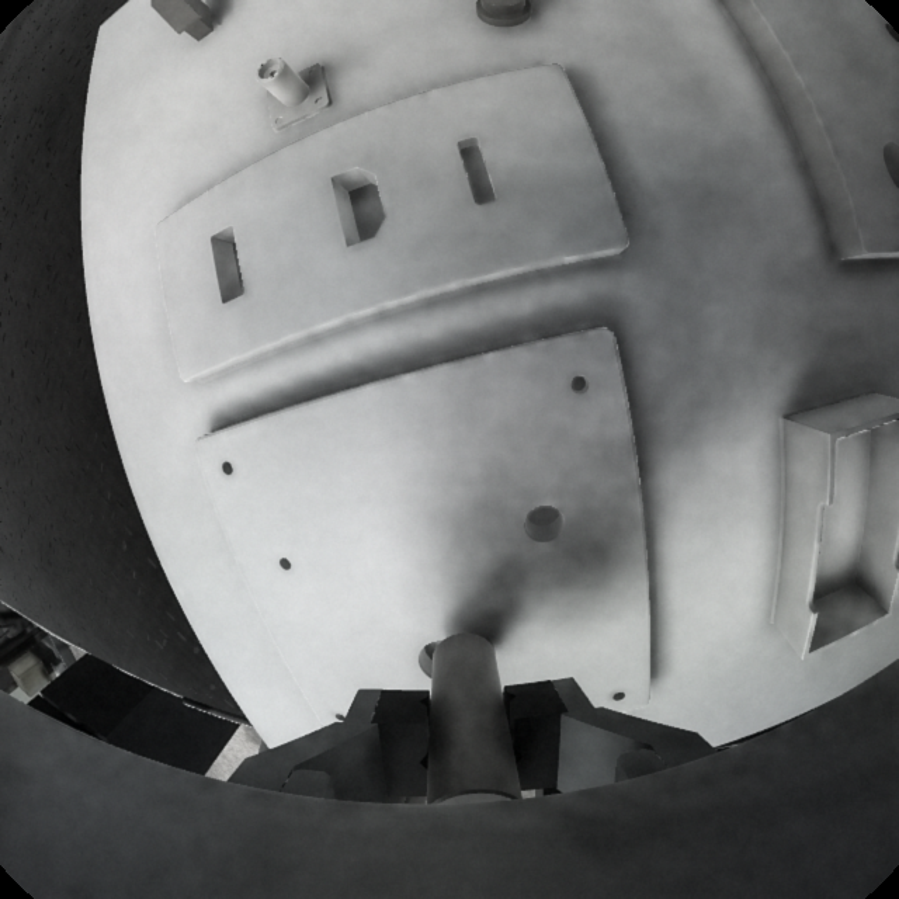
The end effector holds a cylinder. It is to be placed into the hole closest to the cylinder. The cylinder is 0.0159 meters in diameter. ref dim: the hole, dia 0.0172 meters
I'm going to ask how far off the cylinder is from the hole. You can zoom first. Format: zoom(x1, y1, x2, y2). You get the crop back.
zoom(180, 499, 580, 899)
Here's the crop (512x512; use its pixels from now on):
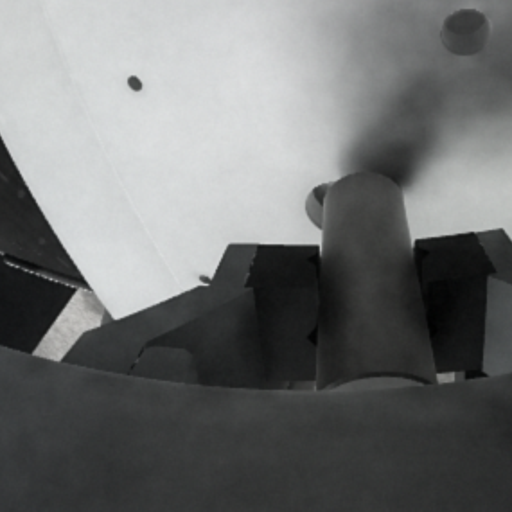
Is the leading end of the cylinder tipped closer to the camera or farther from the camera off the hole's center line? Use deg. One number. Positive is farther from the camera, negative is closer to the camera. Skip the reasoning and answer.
8
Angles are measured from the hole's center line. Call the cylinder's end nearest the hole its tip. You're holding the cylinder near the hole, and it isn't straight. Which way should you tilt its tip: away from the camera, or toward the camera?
toward
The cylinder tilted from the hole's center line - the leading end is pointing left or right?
Left
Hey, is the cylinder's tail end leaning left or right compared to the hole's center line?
Right
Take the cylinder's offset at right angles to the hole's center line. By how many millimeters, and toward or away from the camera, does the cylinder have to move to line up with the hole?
8.6 mm away from the camera.
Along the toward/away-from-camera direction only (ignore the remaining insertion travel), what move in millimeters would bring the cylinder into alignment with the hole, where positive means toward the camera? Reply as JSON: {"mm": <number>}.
{"mm": -8.6}
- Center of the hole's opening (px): (344, 211)
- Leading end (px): (363, 203)
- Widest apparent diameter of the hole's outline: 79 px
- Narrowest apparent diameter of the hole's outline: 55 px
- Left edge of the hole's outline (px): (305, 202)
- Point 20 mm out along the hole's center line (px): (328, 278)
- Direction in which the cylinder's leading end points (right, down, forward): [-0.01, -0.12, 0.99]
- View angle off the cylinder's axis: 35°
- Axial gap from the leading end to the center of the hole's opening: 5.6 mm
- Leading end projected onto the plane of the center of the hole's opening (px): (366, 186)
